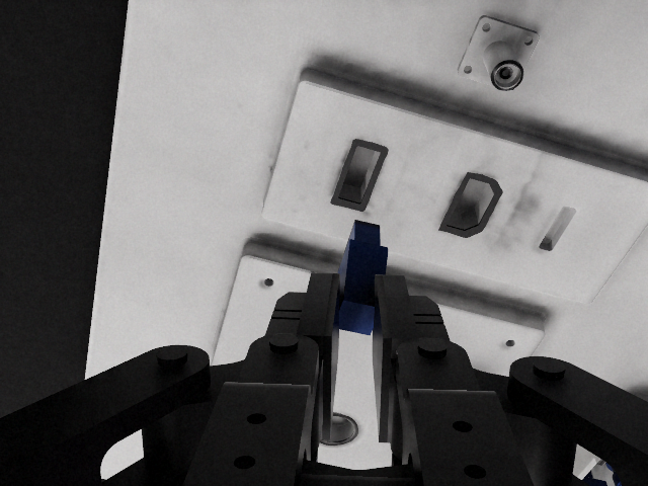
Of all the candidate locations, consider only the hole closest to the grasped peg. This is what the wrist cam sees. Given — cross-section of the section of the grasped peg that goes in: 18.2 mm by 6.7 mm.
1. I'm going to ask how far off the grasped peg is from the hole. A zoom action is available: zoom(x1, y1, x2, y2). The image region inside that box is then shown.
zoom(250, 60, 560, 370)
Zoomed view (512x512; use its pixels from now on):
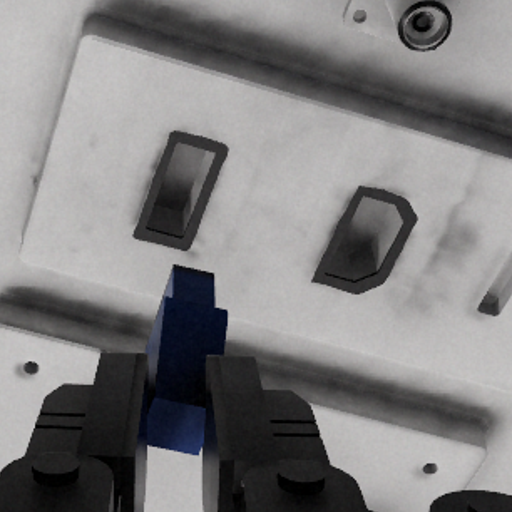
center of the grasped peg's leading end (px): (178, 312)
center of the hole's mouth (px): (179, 192)
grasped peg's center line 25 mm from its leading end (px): (176, 422)
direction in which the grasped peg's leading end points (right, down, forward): [0.05, -0.63, 0.78]
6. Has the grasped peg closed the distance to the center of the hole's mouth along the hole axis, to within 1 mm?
no
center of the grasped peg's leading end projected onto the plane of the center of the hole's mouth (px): (179, 206)
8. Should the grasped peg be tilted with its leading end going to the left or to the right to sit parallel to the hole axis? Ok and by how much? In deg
left, 1 degree
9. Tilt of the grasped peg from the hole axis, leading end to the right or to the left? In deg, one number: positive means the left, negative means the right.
-1
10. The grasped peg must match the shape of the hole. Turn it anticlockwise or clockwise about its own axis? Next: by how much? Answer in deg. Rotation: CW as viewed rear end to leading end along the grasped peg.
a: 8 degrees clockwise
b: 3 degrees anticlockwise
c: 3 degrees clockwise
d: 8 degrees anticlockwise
c
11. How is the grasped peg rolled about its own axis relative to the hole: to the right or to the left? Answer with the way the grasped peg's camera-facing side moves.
left
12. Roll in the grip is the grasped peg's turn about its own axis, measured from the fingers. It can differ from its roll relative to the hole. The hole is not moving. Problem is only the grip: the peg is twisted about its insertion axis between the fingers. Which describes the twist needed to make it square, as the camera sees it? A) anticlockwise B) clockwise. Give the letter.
A
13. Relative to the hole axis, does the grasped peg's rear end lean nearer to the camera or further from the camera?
further
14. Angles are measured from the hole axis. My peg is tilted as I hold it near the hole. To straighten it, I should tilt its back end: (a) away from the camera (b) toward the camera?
b
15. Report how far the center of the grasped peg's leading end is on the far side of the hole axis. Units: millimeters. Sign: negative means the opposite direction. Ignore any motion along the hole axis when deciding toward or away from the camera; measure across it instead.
3
